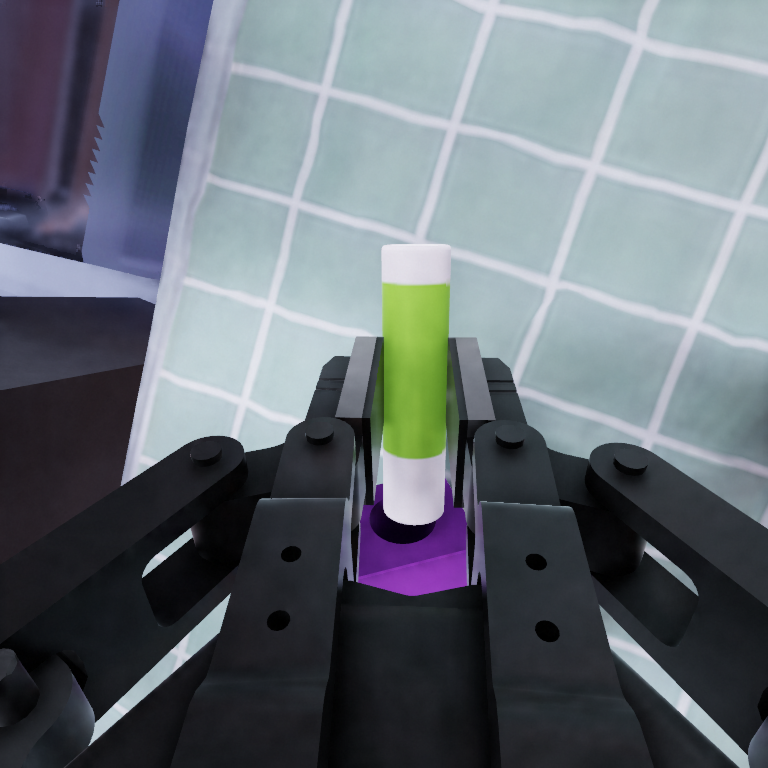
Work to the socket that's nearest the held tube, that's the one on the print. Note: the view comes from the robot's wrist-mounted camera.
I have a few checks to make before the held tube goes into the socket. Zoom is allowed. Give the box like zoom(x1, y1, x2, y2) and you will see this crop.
zoom(260, 220, 620, 580)
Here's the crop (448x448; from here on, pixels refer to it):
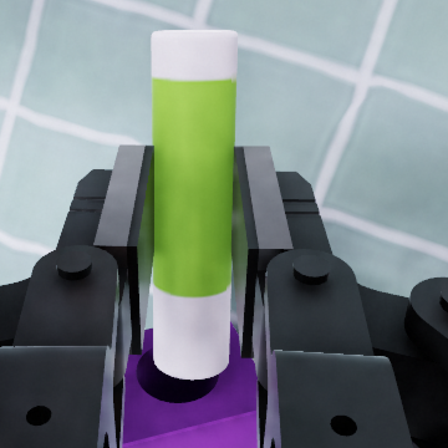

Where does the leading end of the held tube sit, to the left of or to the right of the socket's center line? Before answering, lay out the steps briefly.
Leading end at (191, 361), socket at (177, 370)
Gap along the axis ≈ 3.3 mm
Pushed straight in, it lands at (191, 372)
Its miss has a component of 13.5 px to the right
Scale that way ≈ 4.53 px/mm
Offset = 13.5 / 4.53 = 3.0 mm
=> Right

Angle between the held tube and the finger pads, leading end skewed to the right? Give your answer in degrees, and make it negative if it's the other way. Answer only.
0

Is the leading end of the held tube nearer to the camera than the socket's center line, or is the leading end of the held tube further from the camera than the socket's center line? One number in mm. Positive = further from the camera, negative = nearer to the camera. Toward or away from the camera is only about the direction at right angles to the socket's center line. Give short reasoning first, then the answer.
Leading end at (191, 361), socket at (177, 370)
Gap along the axis ≈ 3.3 mm
Pushed straight in, it lands at (191, 372)
Its miss has a component of 1.5 px nearer to the camera
Scale that way ≈ 3.36 px/mm
Offset = 1.5 / 3.36 = 0.4 mm
=> -0.4

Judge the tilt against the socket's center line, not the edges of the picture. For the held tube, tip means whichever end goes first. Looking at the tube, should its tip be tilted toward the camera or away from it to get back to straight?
away

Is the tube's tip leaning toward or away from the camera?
It's leaning toward the camera.

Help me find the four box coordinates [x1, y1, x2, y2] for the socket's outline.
[136, 341, 219, 402]

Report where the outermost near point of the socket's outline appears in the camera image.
(177, 403)

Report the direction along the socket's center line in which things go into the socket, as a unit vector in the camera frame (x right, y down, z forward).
[0.02, 0.85, 0.53]

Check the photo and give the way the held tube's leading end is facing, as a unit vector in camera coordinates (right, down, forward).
[0.01, 0.96, 0.28]

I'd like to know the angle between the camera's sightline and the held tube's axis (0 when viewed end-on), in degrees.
61°

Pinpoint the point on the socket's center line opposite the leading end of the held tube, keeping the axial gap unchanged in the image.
(177, 359)
